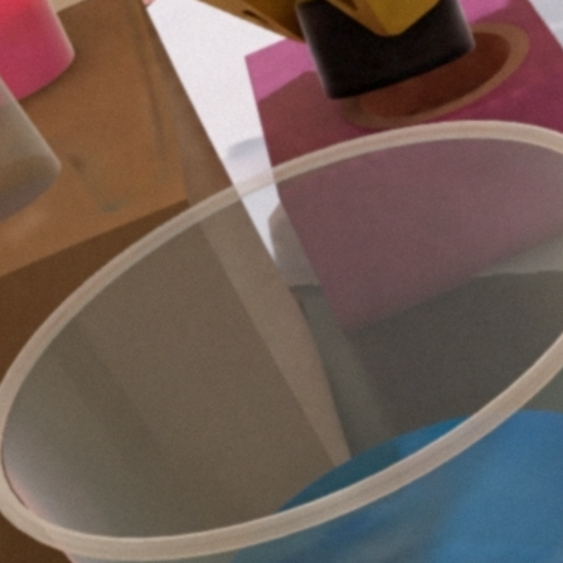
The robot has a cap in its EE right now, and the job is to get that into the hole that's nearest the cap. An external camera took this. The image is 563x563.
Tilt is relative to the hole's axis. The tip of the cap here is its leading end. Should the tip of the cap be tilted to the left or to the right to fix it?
The tip should be tilted to the right.
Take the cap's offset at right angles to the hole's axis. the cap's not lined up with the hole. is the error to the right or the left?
to the left
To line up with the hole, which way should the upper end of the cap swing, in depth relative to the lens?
Toward the lens
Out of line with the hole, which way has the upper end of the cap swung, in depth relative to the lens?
Away from the lens
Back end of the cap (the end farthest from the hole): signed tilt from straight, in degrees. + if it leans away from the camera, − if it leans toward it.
16°
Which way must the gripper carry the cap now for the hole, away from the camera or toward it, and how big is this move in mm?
Away from the camera, 3.4 mm.
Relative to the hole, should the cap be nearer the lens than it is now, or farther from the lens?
Farther
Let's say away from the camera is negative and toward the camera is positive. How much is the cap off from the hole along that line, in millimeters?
+3.4 mm
